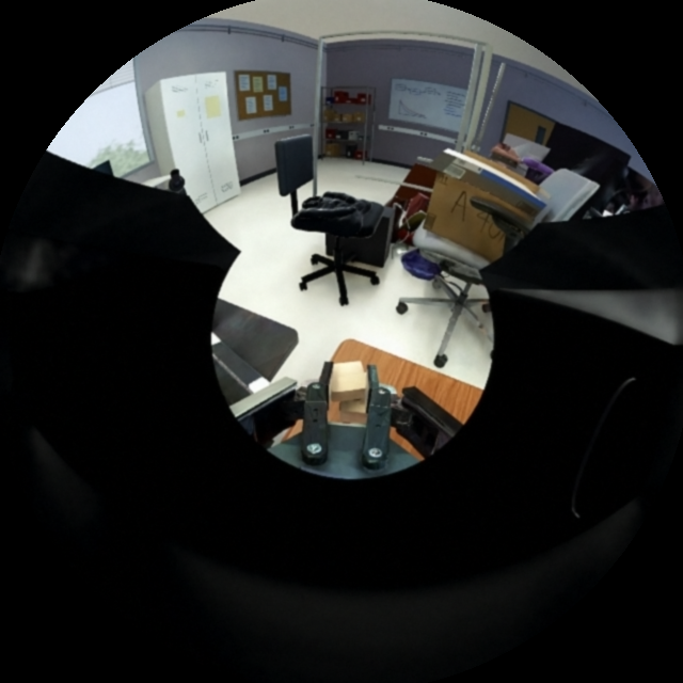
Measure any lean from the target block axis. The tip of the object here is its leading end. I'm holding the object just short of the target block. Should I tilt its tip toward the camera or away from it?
Away from the camera.
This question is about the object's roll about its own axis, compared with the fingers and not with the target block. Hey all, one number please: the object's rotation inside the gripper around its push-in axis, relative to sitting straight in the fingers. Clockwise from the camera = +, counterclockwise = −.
-15°
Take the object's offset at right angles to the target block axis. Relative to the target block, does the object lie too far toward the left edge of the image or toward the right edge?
It lies too far toward the left edge.
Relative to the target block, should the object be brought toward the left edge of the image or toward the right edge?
It should be brought toward the right edge.
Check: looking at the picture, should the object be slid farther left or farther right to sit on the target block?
Farther right
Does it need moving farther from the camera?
No.
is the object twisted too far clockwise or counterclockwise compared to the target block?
counterclockwise
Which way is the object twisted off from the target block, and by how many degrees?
Counterclockwise, 15°
